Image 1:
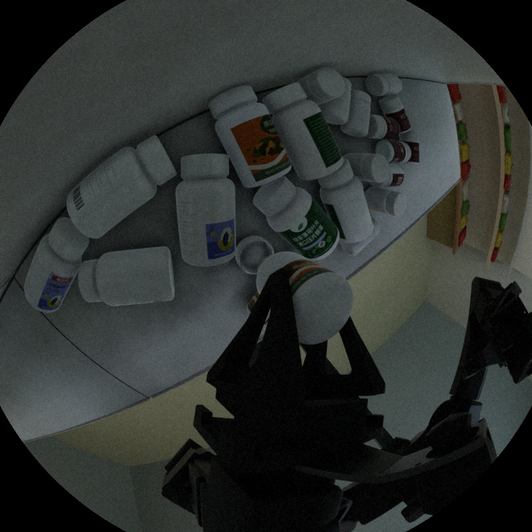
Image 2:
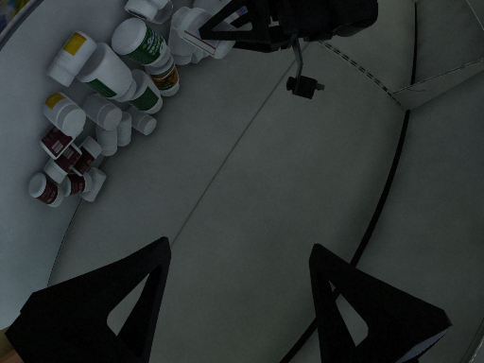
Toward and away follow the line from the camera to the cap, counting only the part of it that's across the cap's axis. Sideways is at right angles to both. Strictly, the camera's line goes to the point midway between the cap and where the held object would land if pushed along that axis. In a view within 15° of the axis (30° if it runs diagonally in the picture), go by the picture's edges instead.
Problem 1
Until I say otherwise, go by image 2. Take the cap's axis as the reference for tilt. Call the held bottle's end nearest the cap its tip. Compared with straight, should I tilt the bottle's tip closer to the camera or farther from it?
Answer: Farther from the camera.

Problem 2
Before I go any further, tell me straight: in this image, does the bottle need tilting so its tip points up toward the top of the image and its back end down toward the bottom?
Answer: No

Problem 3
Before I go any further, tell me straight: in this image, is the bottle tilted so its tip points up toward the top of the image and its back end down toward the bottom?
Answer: Yes

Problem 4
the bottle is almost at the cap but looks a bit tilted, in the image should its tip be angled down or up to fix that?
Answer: its tip should be angled down.

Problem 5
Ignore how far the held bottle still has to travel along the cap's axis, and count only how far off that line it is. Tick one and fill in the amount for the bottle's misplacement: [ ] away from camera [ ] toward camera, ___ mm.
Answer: Toward camera, 4.8 mm

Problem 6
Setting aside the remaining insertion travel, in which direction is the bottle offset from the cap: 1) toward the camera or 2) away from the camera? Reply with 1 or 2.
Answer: 1
